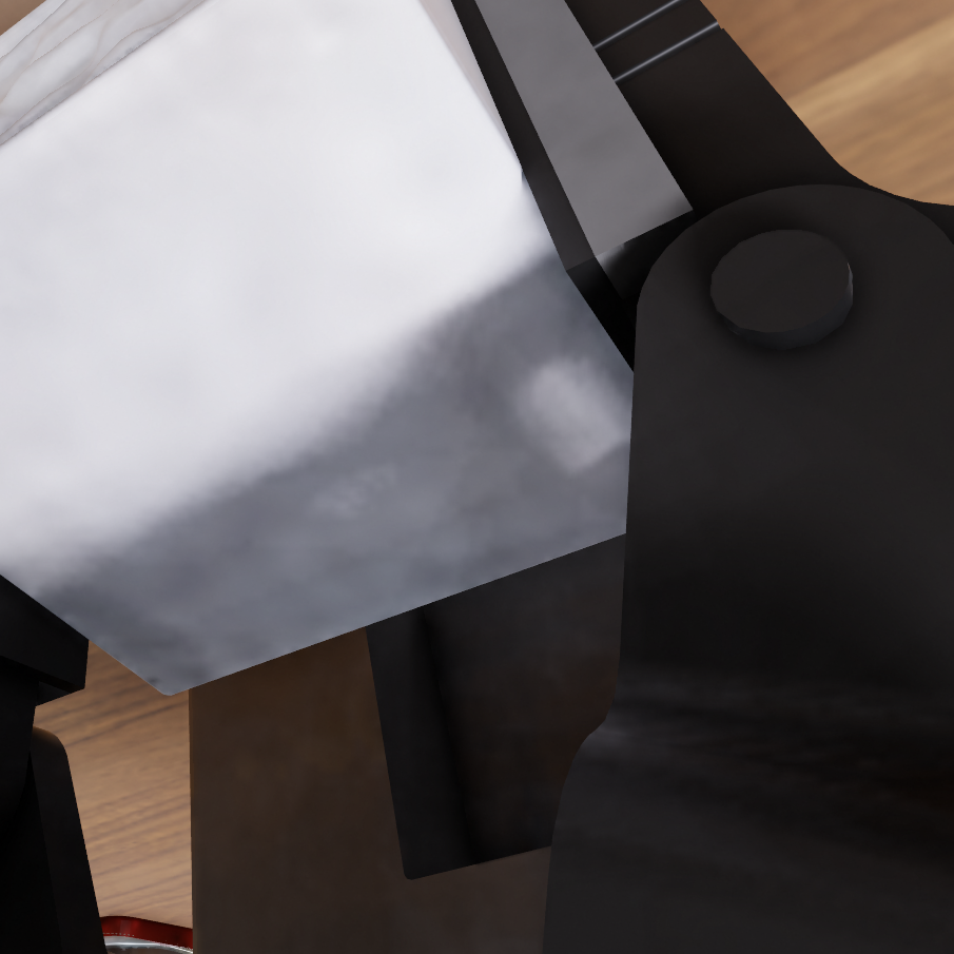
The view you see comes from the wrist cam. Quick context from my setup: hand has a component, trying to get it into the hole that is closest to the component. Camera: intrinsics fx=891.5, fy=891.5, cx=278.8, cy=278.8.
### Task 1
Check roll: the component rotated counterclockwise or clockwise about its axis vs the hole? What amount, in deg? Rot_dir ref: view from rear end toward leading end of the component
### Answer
0°

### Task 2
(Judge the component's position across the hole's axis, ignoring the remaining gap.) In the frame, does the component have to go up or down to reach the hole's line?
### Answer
It has to go down in the frame.

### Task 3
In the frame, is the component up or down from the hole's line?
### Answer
It's up from the line in the frame.

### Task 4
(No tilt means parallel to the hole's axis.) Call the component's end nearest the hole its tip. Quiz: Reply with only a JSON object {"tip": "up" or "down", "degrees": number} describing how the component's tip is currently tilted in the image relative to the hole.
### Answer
{"tip": "down", "degrees": 12}

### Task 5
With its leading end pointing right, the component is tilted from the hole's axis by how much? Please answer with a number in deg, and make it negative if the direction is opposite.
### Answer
0

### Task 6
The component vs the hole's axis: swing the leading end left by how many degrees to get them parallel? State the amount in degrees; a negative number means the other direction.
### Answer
0

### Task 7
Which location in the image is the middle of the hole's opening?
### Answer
(559, 582)

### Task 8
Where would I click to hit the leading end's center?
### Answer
(393, 408)

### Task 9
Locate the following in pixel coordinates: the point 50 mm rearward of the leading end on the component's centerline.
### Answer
(80, 43)

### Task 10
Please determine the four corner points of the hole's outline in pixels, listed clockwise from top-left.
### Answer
(342, 481), (692, 322), (928, 753), (405, 881)

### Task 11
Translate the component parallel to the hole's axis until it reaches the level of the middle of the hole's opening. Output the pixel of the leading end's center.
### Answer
(517, 515)
